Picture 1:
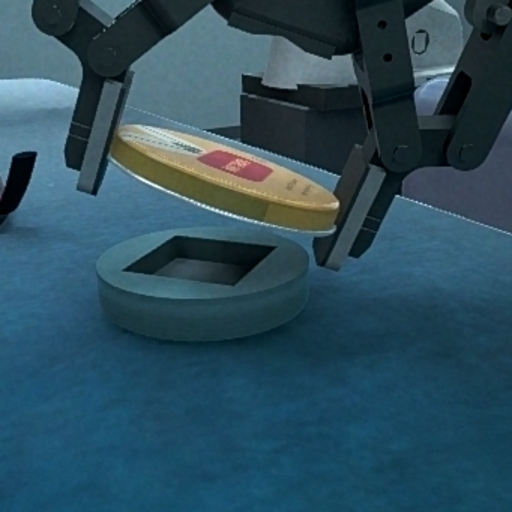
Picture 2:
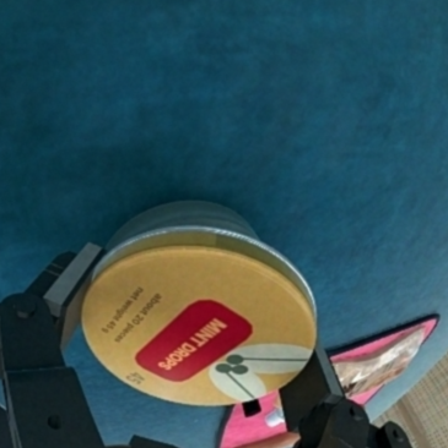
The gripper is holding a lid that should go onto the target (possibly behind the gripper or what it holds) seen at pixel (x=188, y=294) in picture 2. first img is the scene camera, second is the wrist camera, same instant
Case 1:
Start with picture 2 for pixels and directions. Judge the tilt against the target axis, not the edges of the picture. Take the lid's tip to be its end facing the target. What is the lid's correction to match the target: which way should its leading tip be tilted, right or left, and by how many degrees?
Left, 18 degrees
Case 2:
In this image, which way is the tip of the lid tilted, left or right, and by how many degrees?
Right, 18 degrees
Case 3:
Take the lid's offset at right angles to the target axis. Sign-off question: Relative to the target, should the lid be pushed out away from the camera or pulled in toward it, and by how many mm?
Out away from the camera, 11.6 mm
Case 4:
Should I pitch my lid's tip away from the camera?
No.
